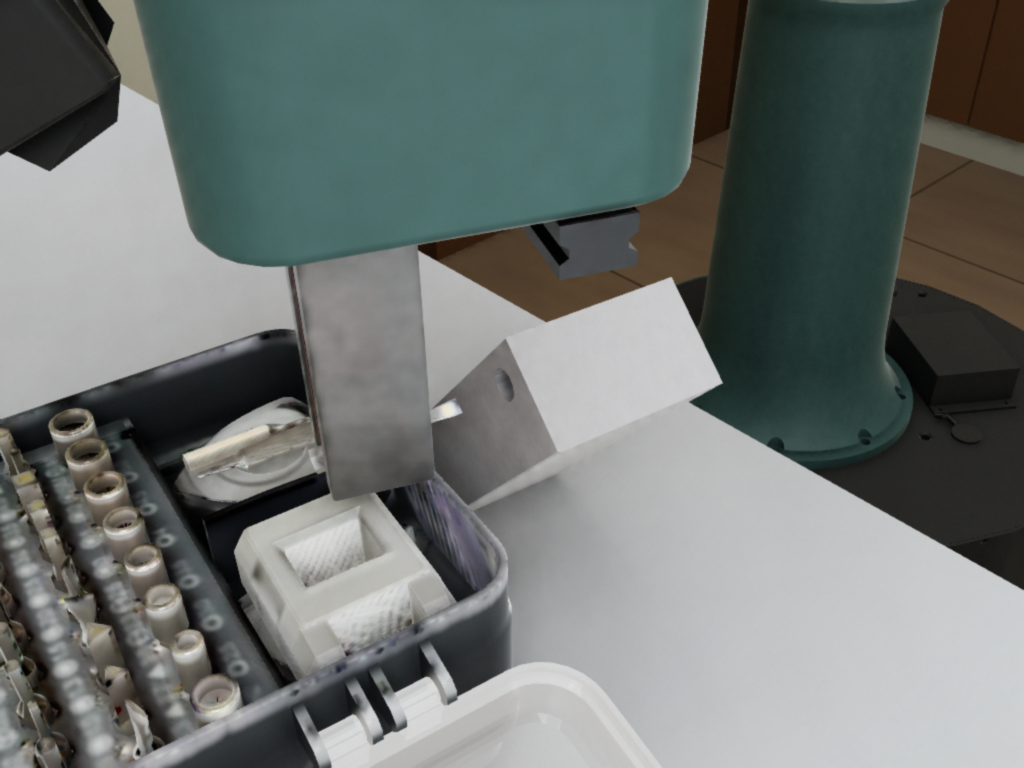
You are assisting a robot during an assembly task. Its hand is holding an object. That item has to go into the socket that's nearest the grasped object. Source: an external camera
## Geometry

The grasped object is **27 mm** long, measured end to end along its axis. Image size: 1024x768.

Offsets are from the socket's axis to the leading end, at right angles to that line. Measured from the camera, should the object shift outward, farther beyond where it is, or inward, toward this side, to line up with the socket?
Inward
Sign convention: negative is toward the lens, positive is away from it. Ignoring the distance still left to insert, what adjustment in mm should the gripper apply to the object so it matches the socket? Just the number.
-2.7
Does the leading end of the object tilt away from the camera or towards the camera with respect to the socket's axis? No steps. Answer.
towards
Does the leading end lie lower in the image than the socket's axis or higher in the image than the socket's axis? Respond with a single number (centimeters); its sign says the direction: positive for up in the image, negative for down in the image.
-0.05
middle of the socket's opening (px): (504, 384)
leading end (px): (458, 405)
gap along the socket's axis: 0.85 cm
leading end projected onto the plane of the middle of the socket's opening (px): (499, 389)
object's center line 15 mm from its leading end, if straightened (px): (382, 435)
